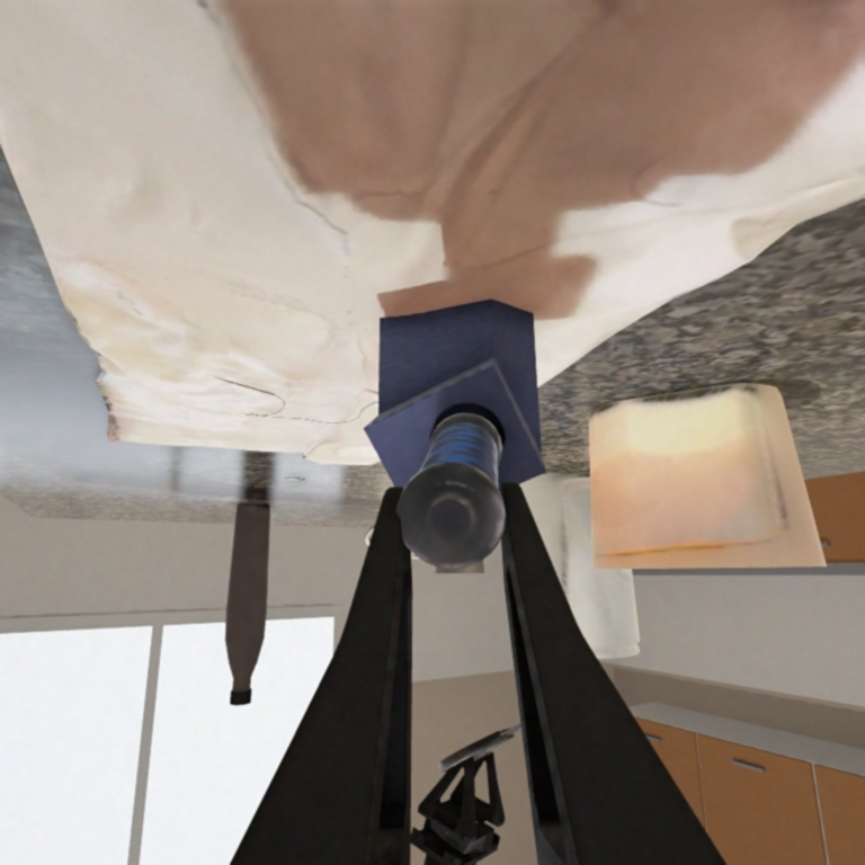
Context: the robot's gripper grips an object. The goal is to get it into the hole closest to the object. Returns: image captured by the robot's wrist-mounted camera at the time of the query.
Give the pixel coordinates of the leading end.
[465, 447]
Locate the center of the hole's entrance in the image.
[467, 440]
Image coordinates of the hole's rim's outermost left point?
[429, 439]
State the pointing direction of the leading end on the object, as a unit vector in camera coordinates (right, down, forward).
[0.11, -0.20, 0.97]
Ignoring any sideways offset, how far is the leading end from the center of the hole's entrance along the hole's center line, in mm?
Hard to tell from nearly end-on: probably 12 to 31 mm. A side view would settle it.
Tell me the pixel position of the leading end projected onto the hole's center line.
[463, 454]
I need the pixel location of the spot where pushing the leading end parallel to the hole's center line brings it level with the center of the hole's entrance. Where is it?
[469, 434]
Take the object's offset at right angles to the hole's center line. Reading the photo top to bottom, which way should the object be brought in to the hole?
Toward the bottom
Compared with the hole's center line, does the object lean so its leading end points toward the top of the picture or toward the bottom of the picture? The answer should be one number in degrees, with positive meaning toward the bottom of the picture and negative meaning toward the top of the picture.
1
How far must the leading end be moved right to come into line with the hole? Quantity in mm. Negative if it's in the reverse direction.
-0.6
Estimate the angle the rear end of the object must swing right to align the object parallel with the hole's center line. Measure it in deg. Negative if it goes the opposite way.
-1
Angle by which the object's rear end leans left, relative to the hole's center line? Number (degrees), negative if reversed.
-1
